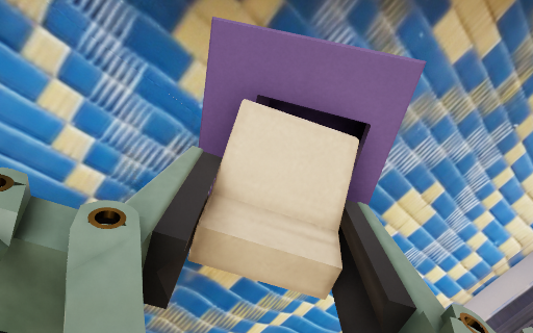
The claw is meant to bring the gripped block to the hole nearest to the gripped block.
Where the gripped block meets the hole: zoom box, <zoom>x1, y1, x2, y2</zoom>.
<zoom>140, 50, 420, 330</zoom>
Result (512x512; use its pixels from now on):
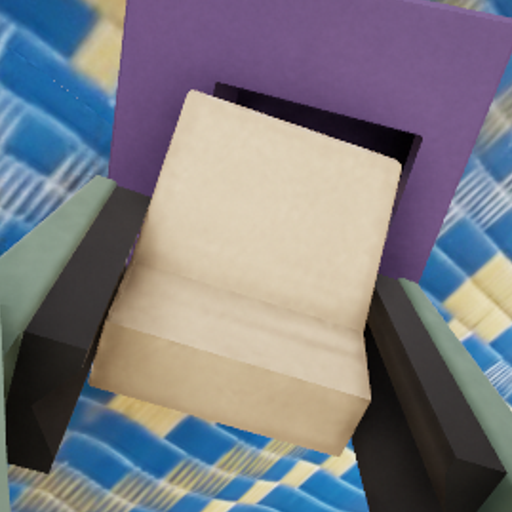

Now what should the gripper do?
Swing the gripped block's tail end 15.7 deg to the left, pivoting on its leading end. Roll it 6.8 deg anticlockwise, as seen from its tail end. Shift the gripped block 4.0 mm to the right. Then slide it straight in.

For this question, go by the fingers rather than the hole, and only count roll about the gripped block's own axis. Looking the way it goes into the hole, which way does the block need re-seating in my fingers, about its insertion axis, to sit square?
Clockwise

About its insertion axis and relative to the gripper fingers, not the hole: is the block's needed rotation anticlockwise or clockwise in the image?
clockwise
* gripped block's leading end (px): (258, 222)
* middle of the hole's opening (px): (289, 204)
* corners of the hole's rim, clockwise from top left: (215, 81), (423, 136), (357, 318), (183, 258)
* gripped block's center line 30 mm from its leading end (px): (261, 286)
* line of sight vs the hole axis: 22.4 deg
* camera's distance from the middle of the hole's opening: 13.4 cm
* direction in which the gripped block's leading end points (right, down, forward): [0.03, -0.37, 0.93]
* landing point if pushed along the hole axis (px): (274, 201)
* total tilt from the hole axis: 15.8 deg
